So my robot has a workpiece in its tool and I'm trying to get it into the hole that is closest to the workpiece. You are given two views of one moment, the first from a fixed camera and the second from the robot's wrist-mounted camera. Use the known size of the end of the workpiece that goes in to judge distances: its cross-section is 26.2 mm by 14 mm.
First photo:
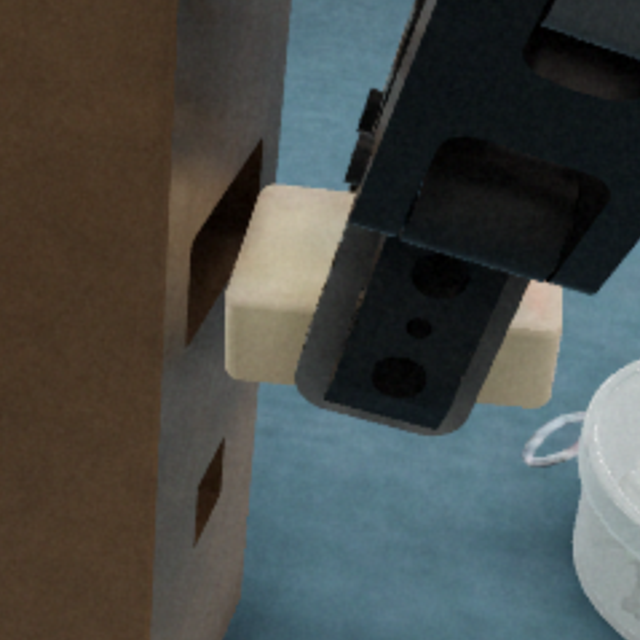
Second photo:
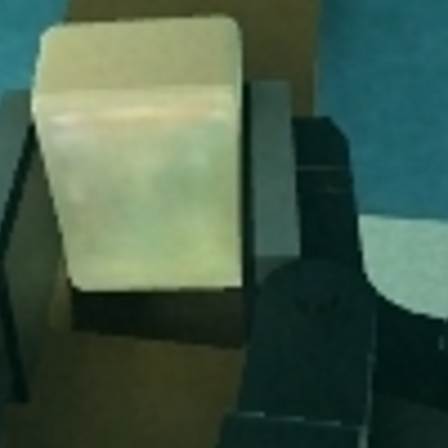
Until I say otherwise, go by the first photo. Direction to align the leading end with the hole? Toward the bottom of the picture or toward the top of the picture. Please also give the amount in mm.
4.5 mm up
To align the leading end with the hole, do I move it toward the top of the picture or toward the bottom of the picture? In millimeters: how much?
4.5 mm up
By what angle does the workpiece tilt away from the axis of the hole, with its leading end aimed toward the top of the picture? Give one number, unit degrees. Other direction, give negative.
-5
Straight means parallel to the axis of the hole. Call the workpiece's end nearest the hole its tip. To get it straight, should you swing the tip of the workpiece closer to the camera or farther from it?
farther
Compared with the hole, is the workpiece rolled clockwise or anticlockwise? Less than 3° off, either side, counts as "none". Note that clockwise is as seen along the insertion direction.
Anticlockwise
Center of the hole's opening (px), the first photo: (226, 237)
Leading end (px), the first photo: (239, 274)
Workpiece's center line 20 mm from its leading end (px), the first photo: (389, 289)
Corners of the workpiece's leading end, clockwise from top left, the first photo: (260, 179), (261, 258), (217, 377), (215, 293)
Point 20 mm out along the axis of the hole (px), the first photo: (375, 266)
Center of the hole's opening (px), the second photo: (151, 290)
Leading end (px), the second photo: (161, 254)
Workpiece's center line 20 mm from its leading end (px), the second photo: (148, 168)
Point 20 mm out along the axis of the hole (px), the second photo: (150, 201)
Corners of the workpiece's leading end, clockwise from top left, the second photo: (82, 216), (247, 214), (247, 294), (73, 294)
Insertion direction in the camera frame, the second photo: [0.02, 0.79, 0.61]
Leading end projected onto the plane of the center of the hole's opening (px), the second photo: (161, 264)
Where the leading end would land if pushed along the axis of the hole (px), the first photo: (222, 271)
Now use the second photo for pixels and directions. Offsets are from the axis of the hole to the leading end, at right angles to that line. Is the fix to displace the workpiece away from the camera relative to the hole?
No
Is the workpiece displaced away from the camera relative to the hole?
Yes
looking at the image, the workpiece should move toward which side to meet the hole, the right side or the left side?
the left side
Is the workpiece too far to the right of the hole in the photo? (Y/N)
Y
